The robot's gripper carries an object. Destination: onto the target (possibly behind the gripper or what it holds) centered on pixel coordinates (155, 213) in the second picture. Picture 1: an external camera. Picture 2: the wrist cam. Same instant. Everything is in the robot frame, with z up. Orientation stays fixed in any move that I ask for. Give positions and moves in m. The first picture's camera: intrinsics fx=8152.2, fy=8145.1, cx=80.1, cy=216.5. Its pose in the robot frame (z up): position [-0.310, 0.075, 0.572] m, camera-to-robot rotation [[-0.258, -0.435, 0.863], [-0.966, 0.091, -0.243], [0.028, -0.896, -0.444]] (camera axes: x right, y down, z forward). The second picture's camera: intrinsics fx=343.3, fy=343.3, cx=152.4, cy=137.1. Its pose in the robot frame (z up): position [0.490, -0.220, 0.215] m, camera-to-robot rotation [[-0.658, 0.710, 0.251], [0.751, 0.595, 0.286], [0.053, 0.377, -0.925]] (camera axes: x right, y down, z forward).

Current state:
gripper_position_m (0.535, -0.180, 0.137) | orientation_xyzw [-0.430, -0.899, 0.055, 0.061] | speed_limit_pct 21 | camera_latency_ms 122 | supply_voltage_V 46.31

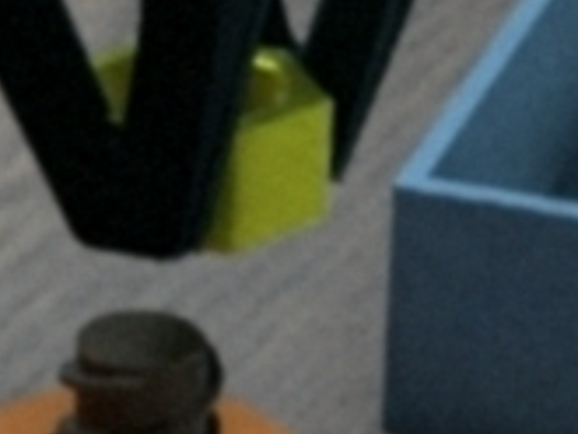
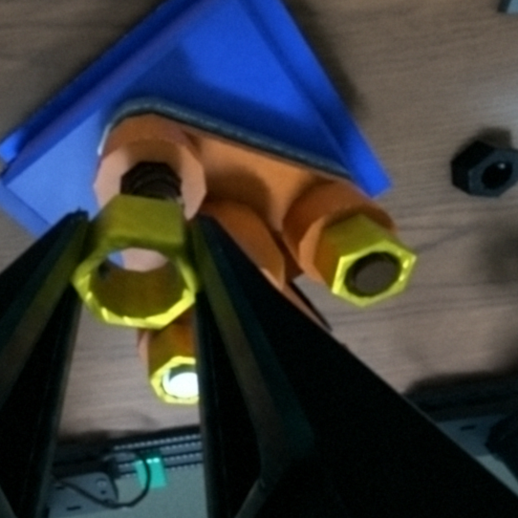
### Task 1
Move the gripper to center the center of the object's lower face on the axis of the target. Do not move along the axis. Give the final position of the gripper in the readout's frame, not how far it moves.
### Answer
(0.533, -0.174, 0.137)
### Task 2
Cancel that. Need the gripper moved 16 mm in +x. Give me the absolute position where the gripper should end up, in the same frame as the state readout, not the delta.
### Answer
(0.551, -0.180, 0.137)
